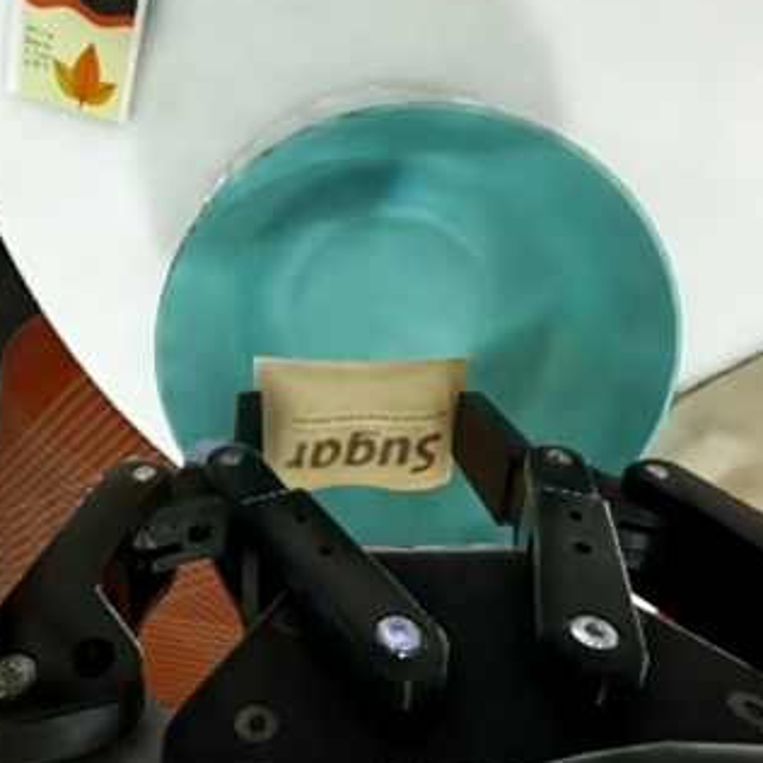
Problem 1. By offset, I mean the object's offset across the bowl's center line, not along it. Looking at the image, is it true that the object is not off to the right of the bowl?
Yes
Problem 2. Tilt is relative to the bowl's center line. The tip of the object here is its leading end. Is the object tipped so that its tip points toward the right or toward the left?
Its tip points toward the left.
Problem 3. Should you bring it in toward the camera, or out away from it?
In toward the camera
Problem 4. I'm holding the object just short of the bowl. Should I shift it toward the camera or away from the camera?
I should shift it toward the camera.
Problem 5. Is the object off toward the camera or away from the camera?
away from the camera
